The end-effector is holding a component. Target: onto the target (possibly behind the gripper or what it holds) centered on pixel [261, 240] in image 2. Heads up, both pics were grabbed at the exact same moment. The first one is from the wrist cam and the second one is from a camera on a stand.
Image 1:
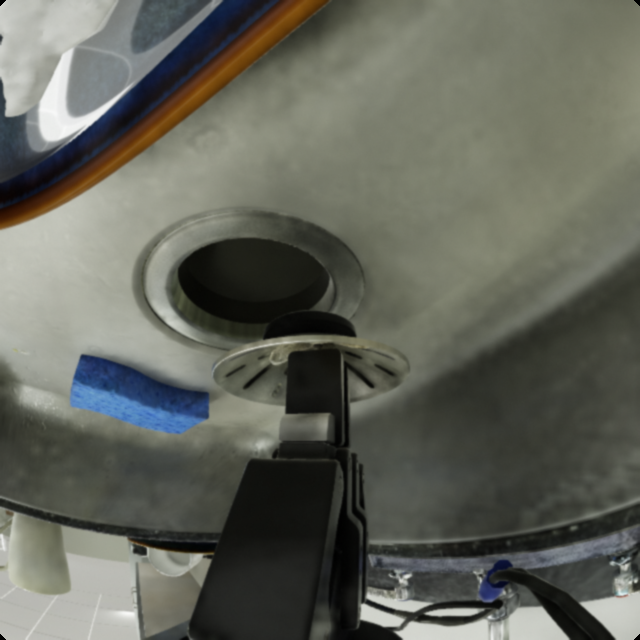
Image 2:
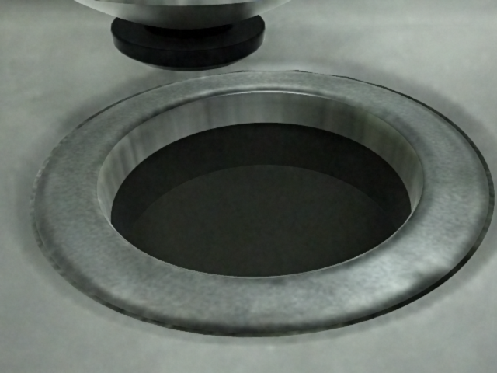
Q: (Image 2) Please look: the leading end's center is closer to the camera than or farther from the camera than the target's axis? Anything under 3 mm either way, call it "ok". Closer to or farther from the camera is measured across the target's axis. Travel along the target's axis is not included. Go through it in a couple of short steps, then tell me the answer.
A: Image 2: leading end at (190, 46), target at (261, 240)
Image 1: leading end at (309, 329), target at (254, 258)
Let g be the gap along the axis, d the offset away from image 2's camera, and s the offset to the right in image 2
s ≈ -16.2 mm
In image 2 it looks 55.1 mm out along the axis: 0.74 g + 0.67 d + 0.05 s = 55.1
In image 1 it looks 26.6 mm across the axis (right is positive): 0.99 d - 0.16 s = 26.6
Solving: g = 53.6 mm, d = 24.3 mm
=> Farther

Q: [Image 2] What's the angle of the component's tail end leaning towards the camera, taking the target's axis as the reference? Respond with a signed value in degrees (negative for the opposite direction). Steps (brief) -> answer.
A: If it were straight, the component would be seen about 70° from end-on
It's seen about 69° from end-on
Its tail end leans 70 - 69 = 1° closer to the camera, so its leading end points farther from the camera
=> 1
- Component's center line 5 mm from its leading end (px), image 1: (309, 339)
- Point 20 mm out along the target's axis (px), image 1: (253, 285)
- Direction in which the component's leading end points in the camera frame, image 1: [-0.04, -0.87, 0.50]
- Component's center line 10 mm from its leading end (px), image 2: (188, 10)
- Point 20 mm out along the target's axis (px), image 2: (259, 188)
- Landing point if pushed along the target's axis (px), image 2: (207, 197)
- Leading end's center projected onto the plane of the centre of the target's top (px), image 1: (303, 247)

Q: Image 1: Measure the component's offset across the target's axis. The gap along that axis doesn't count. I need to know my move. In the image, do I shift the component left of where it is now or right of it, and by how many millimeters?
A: Left of it, 27.8 mm

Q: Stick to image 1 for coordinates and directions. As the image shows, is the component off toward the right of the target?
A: Yes
